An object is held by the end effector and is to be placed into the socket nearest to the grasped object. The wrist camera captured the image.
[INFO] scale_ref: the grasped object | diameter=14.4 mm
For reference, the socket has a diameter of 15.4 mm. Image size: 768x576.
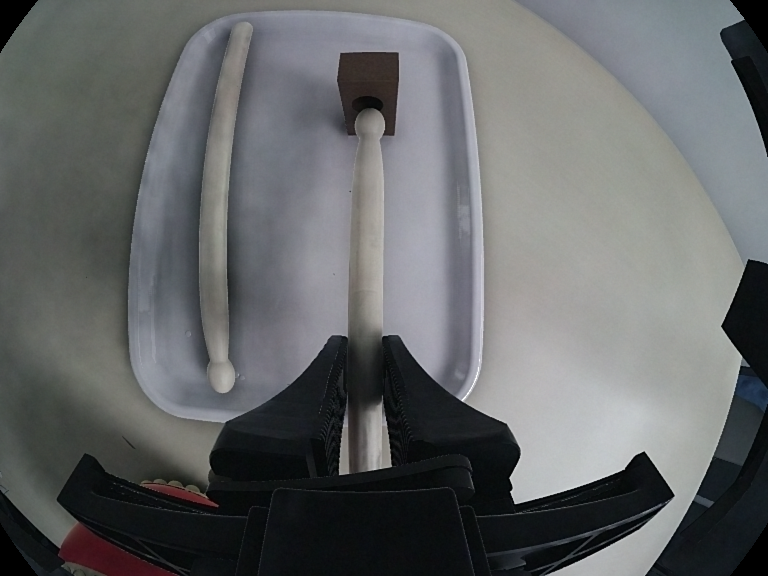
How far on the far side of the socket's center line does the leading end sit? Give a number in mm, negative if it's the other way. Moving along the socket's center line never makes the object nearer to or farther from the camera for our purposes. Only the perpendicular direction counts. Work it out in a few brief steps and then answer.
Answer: Leading end at (370, 110), socket at (367, 105)
Gap along the axis ≈ 0.8 mm
Pushed straight in, it lands at (370, 108)
Its miss has a component of 3.6 px to the far side
Scale that way ≈ 1.13 px/mm
Offset = 3.6 / 1.13 = 3.2 mm
Answer: +3.2

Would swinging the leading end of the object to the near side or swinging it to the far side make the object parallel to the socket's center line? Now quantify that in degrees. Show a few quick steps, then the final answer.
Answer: If it were straight, the object would be seen about 55° from end-on
It's seen about 52° from end-on
Its back end leans 55 - 52 = 3° to the near side, so its leading end points to the far side
Answer: near side, 3°
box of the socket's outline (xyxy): [351, 96, 383, 113]
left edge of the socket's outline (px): (351, 104)
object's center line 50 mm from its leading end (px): (367, 201)
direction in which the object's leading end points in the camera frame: [0.01, -1.00, 0.10]
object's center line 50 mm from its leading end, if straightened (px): (367, 203)
